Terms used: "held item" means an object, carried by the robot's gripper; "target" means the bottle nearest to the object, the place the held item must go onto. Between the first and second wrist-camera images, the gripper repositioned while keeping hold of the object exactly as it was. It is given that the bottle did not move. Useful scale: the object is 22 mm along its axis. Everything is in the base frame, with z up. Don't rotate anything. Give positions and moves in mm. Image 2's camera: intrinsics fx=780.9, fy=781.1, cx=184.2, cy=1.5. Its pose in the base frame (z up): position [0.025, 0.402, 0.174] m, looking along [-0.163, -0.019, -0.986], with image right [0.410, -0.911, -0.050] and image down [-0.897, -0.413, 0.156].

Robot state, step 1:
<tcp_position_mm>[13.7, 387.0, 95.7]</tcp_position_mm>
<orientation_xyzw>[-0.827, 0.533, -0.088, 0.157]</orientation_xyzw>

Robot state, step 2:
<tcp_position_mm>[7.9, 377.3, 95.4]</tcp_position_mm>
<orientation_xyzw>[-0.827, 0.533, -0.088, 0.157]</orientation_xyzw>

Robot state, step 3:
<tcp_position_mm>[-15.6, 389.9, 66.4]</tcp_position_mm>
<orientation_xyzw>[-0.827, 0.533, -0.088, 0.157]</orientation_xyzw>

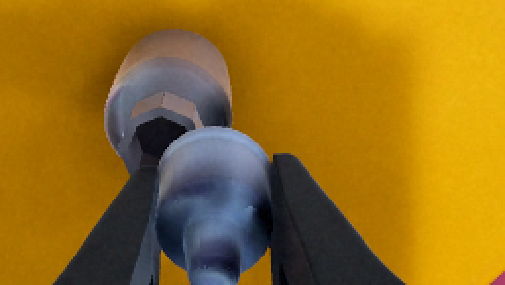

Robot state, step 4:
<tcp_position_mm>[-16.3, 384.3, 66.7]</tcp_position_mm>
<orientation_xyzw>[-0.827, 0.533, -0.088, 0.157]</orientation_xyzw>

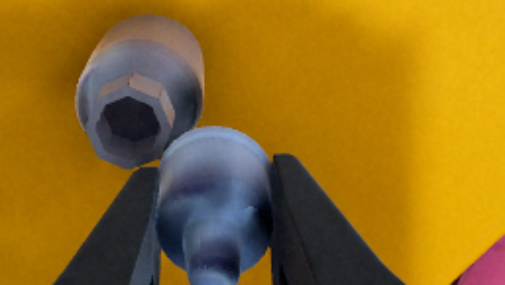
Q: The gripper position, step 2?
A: [7.9, 377.3, 95.4]
